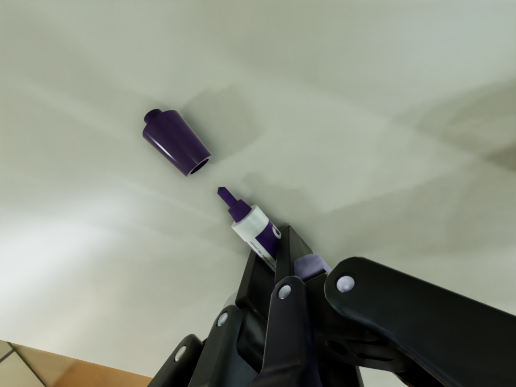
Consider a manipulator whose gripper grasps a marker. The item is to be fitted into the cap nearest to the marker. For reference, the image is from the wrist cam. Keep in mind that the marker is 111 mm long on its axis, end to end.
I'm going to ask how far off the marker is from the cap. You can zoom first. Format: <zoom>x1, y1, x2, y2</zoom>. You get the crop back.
<zoom>190, 130, 290, 230</zoom>
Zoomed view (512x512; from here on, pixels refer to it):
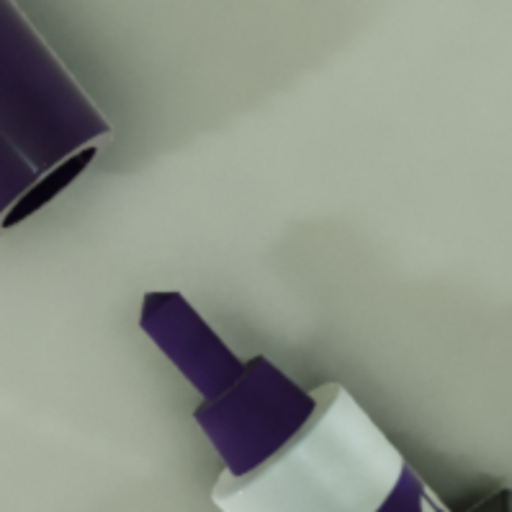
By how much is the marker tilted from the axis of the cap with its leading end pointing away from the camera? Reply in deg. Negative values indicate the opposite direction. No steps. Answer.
0
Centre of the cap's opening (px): (49, 187)
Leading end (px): (144, 292)
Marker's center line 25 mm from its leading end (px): (312, 480)
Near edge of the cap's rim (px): (42, 179)
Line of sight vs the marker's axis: 89°
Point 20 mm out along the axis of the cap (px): (198, 347)
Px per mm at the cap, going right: 11.0
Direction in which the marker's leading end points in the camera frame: [-0.64, -0.75, -0.16]
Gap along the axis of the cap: 12.8 mm
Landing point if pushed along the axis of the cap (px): (50, 190)
